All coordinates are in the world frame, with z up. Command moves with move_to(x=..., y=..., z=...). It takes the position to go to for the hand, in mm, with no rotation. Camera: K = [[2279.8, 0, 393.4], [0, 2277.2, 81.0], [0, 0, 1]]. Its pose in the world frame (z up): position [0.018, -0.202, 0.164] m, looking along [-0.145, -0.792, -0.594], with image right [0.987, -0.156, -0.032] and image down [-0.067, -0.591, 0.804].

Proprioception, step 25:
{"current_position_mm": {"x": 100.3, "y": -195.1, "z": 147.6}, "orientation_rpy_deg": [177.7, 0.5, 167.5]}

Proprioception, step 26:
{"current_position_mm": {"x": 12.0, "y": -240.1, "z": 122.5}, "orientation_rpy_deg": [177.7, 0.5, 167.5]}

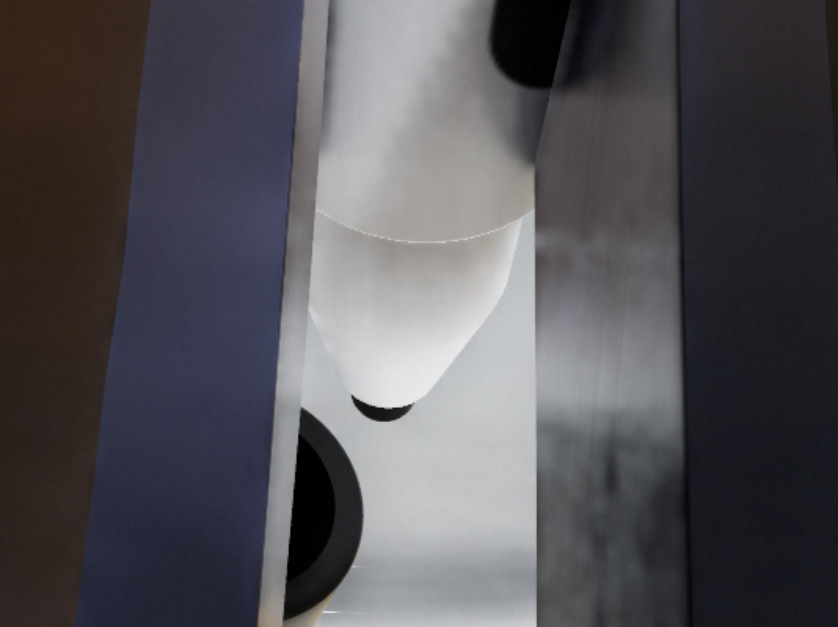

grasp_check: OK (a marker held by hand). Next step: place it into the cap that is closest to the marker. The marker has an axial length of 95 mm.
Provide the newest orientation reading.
[177.7, 0.5, 167.5]

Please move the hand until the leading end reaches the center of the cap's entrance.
move_to(x=6.1, y=-243.8, z=123.9)

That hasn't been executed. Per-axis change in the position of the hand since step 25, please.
{"x": -88.3, "y": -45.0, "z": -25.1}

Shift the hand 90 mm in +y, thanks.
move_to(x=12.0, y=-150.1, z=122.5)
